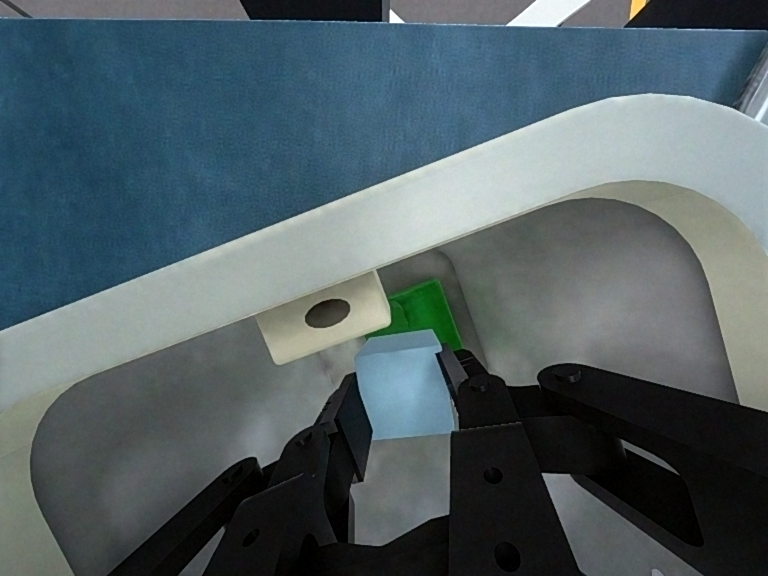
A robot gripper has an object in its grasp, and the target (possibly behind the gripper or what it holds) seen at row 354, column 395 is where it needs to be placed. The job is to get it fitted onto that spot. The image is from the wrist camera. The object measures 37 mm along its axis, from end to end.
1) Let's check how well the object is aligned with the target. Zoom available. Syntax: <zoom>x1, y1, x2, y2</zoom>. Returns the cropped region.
<zoom>330, 220, 530, 420</zoom>
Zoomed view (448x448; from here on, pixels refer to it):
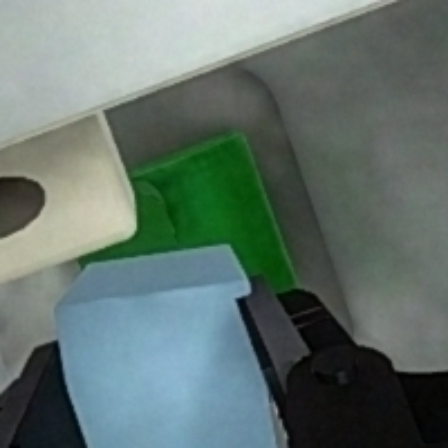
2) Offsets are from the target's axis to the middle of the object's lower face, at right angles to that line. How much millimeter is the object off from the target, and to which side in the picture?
4.8 mm to the right
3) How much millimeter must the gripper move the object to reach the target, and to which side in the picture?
4.8 mm to the left
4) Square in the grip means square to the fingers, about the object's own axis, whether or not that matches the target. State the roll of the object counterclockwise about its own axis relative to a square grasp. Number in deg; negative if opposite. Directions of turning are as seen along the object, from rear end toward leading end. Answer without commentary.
-11
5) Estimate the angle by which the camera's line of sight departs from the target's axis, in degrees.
20°
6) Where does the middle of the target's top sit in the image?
x=146, y=300
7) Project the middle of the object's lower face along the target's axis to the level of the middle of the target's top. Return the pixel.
x=164, y=298
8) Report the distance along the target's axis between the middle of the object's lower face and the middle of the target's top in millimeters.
17.1 mm
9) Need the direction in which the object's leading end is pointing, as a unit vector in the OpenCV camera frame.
[0.11, -0.01, 0.99]
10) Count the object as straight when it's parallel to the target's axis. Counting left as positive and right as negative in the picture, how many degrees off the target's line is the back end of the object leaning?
5°
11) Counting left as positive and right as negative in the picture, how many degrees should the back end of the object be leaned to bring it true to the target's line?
-5°
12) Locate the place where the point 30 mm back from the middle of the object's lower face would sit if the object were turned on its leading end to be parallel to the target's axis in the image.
x=180, y=386
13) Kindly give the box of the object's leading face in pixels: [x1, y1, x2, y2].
[86, 243, 253, 401]
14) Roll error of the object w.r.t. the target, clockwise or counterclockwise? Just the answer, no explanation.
clockwise
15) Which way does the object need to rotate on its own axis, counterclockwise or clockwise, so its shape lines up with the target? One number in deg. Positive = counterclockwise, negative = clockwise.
11
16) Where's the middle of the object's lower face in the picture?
x=168, y=323
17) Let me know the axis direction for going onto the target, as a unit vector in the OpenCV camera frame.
[0.01, -0.09, 1.00]
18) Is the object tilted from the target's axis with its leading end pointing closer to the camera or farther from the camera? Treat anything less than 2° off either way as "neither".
farther
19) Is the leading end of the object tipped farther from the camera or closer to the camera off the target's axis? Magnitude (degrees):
farther, 5°
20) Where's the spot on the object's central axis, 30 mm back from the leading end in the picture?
x=165, y=373
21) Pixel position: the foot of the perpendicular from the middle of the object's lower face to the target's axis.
x=149, y=325
